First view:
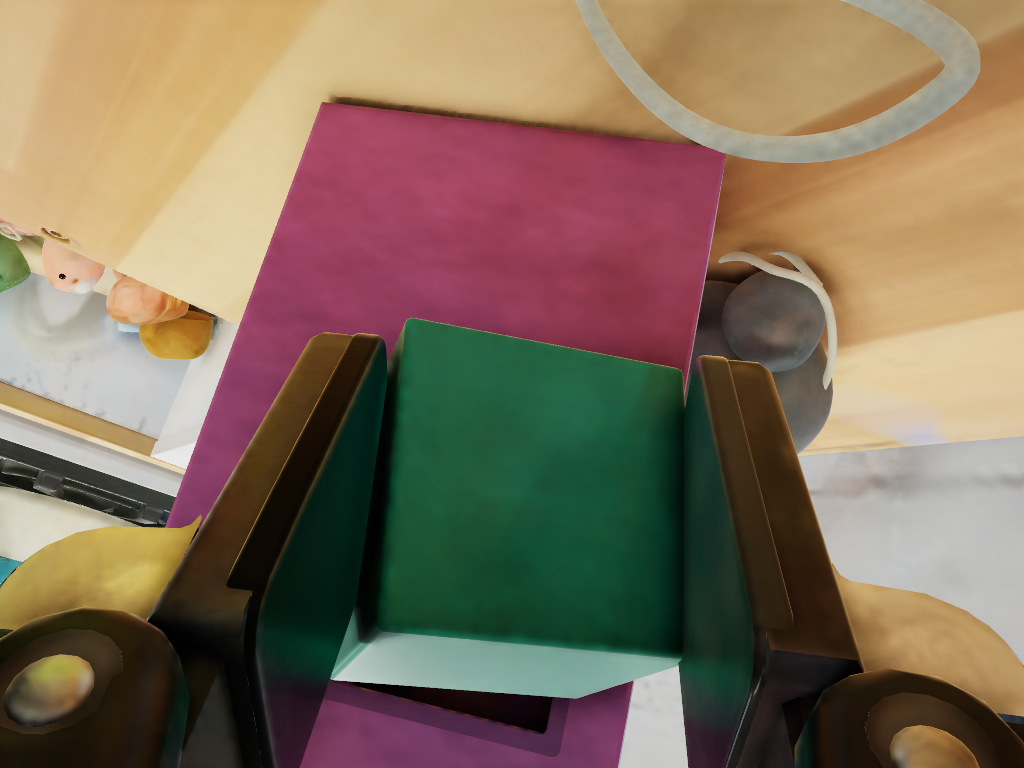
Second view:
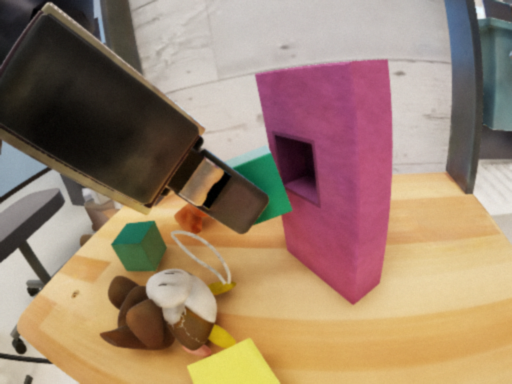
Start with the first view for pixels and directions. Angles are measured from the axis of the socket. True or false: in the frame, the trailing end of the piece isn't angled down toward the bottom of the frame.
True
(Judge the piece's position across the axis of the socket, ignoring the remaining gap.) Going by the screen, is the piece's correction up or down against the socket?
The correction is down on the screen.
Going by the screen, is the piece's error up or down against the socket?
The error is up on the screen.
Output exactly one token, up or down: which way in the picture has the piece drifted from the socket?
up
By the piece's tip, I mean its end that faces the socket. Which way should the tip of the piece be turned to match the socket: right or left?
Right
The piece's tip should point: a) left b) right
b
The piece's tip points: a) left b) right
a
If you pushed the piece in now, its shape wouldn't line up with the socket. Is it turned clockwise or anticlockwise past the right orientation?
It's turned anticlockwise past it.
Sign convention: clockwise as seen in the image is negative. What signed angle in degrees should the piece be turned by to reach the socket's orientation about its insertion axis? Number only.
-11
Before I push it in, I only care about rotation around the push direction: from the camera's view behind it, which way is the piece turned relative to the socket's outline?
Counterclockwise
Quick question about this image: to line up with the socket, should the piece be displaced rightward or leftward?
It should be displaced leftward.
